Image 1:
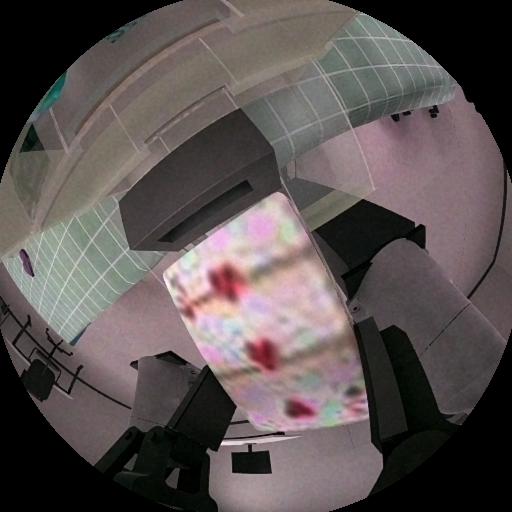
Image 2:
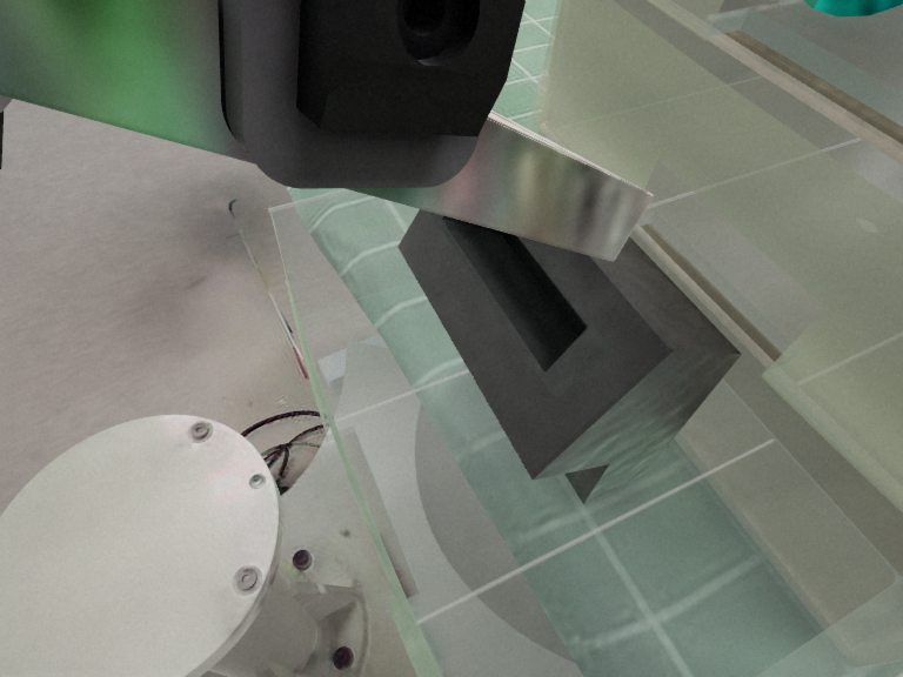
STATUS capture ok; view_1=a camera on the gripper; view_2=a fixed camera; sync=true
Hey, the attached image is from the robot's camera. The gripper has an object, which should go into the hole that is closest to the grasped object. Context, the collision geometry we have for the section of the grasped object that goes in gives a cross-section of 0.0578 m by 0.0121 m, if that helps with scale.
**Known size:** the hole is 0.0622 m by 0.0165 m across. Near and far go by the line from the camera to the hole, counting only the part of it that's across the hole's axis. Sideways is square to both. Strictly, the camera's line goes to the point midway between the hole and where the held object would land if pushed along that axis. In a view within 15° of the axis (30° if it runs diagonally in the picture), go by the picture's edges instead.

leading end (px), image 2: (532, 168)
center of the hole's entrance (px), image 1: (203, 214)
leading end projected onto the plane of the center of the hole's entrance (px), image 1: (190, 184)
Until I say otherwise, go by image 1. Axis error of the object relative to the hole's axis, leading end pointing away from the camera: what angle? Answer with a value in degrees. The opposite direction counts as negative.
0
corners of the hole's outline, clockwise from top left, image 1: (156, 241), (246, 179), (253, 190), (172, 242)
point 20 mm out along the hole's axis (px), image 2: (448, 254)
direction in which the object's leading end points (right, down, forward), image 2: [0.75, 0.06, 0.66]
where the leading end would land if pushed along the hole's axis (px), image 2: (604, 196)
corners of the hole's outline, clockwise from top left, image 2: (469, 174), (587, 327), (545, 372), (441, 219)
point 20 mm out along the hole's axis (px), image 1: (217, 245)
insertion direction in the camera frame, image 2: [0.75, 0.04, 0.66]
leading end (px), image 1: (215, 238)
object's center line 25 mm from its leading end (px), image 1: (246, 302)
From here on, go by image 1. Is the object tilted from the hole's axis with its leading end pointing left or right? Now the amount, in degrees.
1 degree right
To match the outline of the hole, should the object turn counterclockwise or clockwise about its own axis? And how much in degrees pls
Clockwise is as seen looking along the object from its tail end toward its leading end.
13 degrees clockwise
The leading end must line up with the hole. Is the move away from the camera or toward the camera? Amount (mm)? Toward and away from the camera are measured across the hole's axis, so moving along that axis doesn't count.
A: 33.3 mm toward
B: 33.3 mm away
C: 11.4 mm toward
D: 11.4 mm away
B
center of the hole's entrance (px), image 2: (504, 265)
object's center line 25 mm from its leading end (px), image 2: (435, 128)
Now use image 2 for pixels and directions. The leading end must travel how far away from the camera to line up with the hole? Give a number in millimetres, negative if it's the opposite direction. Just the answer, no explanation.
24.4
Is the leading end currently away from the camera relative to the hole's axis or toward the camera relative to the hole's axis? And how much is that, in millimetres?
24.4 mm toward
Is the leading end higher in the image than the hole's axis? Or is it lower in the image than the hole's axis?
higher
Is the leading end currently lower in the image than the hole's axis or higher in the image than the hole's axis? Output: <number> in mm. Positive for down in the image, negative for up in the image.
-22.6
